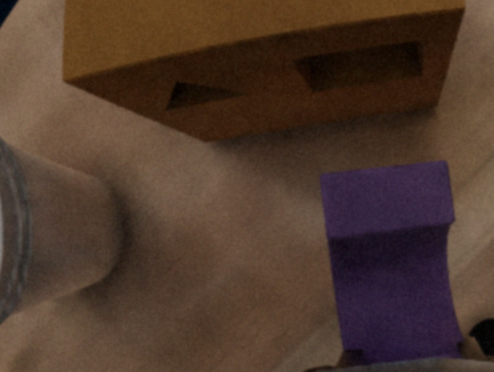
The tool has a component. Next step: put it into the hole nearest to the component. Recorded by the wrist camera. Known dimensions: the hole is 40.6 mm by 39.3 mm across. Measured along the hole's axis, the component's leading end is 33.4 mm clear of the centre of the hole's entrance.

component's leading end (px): (378, 173)
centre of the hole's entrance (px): (363, 68)
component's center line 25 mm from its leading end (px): (388, 251)
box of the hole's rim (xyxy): [290, 39, 426, 92]
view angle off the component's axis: 84°
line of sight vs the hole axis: 74°
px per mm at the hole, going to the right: 3.1
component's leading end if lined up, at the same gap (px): (376, 171)
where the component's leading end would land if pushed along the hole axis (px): (365, 73)
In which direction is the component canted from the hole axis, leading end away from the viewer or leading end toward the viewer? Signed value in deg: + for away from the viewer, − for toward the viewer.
0
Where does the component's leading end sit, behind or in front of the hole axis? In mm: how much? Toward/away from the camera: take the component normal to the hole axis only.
6 mm behind
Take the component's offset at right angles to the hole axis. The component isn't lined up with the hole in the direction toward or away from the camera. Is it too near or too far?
Too far
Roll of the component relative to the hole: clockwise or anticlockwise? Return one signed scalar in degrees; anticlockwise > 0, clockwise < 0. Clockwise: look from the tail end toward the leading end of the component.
-8
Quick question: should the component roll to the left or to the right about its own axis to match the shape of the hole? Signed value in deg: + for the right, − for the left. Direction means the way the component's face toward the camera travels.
-8
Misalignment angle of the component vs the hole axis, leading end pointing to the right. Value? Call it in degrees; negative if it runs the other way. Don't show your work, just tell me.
1
